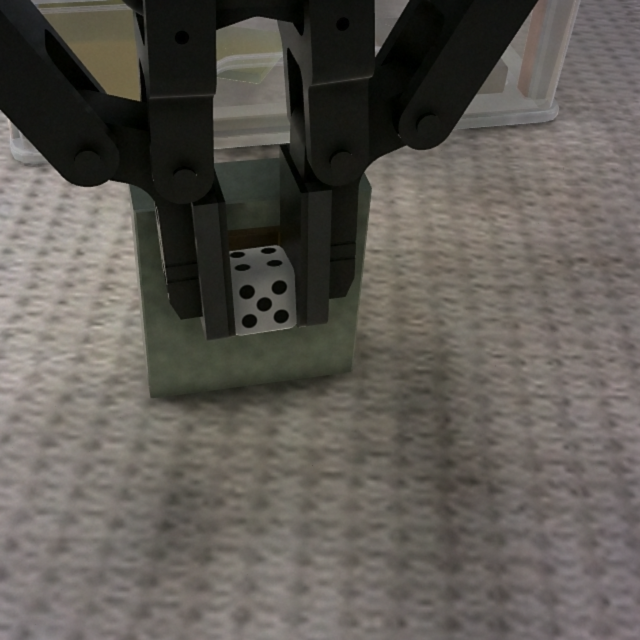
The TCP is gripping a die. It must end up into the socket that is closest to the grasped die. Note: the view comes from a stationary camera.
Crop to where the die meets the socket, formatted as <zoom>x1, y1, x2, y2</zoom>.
<zoom>140, 180, 340, 380</zoom>
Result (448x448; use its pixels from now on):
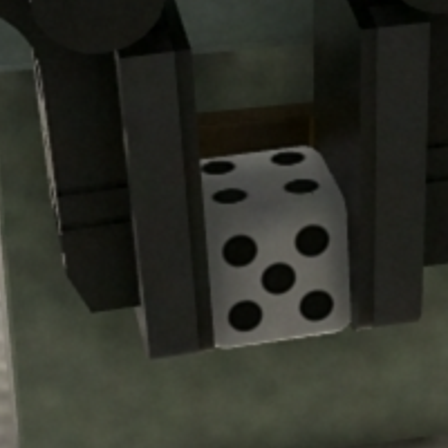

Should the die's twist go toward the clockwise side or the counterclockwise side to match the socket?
clockwise

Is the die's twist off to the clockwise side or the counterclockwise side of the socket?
counterclockwise

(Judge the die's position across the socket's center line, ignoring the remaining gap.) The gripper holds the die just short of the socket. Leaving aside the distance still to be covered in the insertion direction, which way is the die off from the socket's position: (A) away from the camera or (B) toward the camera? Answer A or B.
B

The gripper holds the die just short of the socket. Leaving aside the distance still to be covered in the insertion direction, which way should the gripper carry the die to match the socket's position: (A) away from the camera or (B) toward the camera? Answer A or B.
A

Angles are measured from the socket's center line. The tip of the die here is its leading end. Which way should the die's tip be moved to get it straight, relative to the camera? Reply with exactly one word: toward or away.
toward

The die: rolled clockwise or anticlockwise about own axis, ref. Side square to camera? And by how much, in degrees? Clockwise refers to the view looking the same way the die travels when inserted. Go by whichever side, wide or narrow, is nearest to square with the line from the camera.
16.6° clockwise
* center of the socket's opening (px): (240, 192)
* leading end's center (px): (251, 215)
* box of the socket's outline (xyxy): [150, 113, 328, 268]
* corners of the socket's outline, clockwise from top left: (150, 130), (328, 113), (323, 249), (154, 268)
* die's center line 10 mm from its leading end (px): (268, 254)
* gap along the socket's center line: 9.3 mm
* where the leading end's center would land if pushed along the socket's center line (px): (236, 162)
